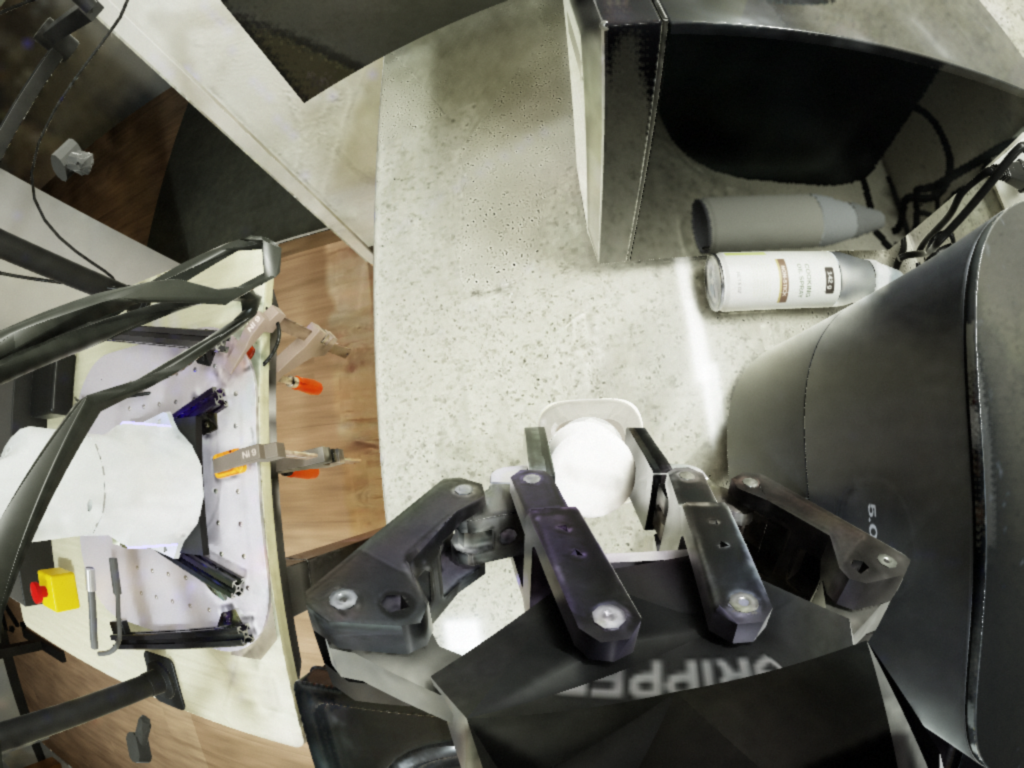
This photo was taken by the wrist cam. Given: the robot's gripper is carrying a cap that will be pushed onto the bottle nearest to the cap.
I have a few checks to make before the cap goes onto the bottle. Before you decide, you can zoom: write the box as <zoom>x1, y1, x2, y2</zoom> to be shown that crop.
<zoom>520, 370, 670, 520</zoom>
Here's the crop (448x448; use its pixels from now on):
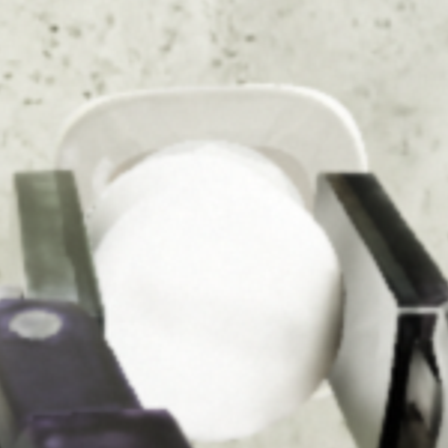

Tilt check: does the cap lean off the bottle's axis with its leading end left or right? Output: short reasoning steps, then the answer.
Leading end at (189, 275)
20 mm back along its center line: (213, 307)
If it were straight, that would be at (188, 276)
The difference has a component of 25.0 px right
At about 8.79 px/mm, that's 25.0 / 8.79 = 2.8 mm
Its upper end leans asin(2.8 / 20) = 8° that way, so its leading end points left
So: Left

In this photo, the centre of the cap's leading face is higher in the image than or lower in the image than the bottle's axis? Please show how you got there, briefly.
Leading end at (189, 275), bottle at (213, 239)
Gap along the axis ≈ 14.0 mm
Pushed straight on, it lands at (190, 275)
Its miss has a component of 35.1 px toward the bottom of the picture
Scale that way ≈ 7.24 px/mm
Offset = 35.1 / 7.24 = 4.8 mm
So: Lower

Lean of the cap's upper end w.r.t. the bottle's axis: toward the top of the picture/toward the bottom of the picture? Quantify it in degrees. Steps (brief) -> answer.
Leading end at (189, 275)
20 mm back along its center line: (213, 307)
If it were straight, that would be at (188, 276)
The difference has a component of 31.3 px toward the bottom of the picture
At about 8.78 px/mm, that's 31.3 / 8.78 = 3.6 mm
Its upper end leans asin(3.6 / 20) = 10° that way, so its leading end points toward the top of the picture
So: Down, 10°
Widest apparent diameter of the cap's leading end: 241 px
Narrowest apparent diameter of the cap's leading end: 238 px
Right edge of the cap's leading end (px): (310, 269)
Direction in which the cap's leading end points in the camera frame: [0.01, -0.01, 1.00]
